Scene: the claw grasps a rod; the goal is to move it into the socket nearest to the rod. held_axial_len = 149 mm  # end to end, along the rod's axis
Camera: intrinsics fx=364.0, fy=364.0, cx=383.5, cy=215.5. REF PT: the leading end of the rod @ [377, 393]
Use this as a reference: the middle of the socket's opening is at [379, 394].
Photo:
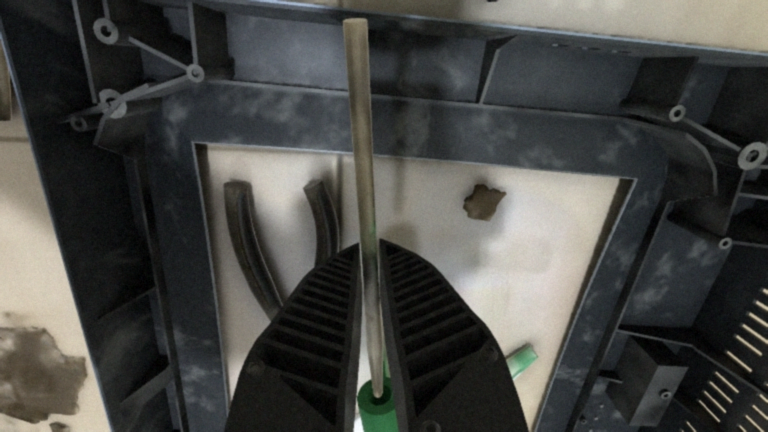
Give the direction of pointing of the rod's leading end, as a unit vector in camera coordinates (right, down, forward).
[0.02, 0.80, 0.60]

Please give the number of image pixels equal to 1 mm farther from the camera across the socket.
1.7

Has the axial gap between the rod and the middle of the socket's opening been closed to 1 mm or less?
no

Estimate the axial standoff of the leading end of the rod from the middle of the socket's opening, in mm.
9.2

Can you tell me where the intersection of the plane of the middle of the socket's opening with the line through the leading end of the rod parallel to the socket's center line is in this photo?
[380, 407]

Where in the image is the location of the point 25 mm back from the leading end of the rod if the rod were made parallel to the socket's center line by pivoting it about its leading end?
[370, 349]

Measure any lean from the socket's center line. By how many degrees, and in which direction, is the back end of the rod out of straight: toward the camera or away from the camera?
15°, toward the camera

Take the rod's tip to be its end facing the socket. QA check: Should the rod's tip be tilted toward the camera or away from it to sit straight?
The tip should be tilted 15° toward the camera.

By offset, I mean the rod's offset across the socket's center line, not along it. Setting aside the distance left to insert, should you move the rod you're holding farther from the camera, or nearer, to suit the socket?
Farther

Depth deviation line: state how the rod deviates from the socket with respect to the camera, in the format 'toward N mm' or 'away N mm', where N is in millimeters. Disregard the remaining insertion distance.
toward 7.1 mm

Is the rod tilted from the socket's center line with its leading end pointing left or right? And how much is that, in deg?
3 degrees left

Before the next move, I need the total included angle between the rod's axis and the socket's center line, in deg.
15
